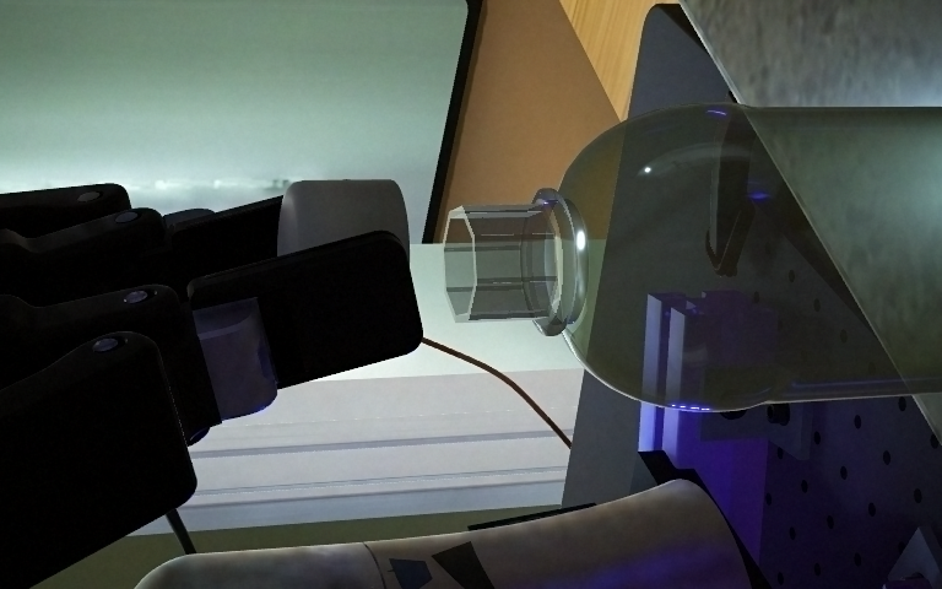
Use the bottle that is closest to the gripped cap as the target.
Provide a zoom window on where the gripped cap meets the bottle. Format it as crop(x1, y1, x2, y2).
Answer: crop(330, 110, 550, 330)
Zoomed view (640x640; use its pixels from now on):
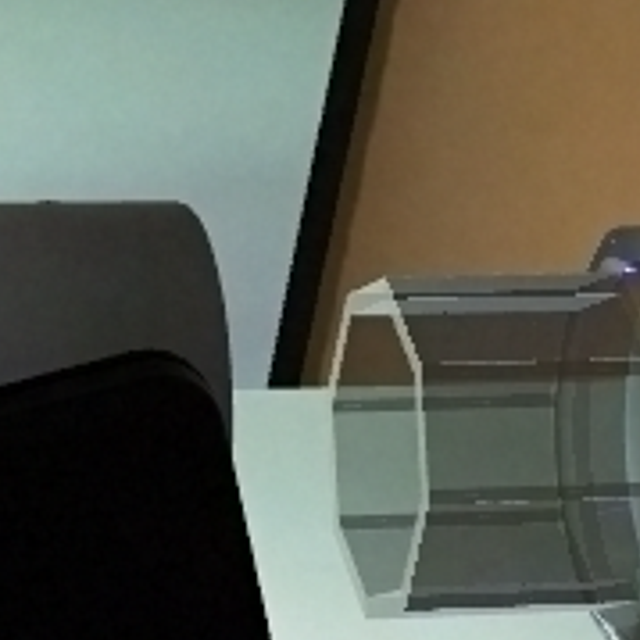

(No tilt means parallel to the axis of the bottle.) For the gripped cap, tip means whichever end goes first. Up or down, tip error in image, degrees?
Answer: Down 2°

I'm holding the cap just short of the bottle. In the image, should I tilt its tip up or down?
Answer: Up

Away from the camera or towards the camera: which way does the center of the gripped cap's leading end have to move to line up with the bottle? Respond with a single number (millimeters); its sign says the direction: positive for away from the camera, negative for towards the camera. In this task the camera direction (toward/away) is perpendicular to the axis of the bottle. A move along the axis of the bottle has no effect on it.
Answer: 0.4
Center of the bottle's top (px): (374, 449)
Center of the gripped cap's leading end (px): (180, 423)
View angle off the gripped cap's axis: 76°
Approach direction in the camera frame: [0.96, -0.03, 0.29]
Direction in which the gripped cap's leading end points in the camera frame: [0.96, -0.01, 0.28]
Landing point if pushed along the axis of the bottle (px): (375, 418)
